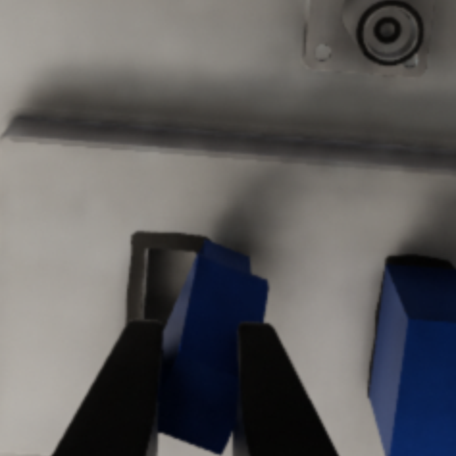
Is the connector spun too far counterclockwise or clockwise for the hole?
Clockwise
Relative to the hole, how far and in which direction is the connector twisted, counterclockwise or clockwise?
It's twisted 18° clockwise.
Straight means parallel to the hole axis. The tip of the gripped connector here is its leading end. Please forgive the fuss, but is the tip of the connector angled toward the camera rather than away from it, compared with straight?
No
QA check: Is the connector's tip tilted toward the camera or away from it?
The tip is tilted 3° away from the camera.
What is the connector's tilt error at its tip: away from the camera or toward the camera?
The tip is off by 3° away from the camera.
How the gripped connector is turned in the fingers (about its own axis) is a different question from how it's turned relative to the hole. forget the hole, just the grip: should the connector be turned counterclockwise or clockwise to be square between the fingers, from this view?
counterclockwise
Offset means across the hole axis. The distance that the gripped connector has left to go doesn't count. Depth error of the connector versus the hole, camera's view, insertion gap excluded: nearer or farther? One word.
nearer
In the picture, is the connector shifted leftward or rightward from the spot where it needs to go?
It's shifted rightward.
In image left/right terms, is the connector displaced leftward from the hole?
No
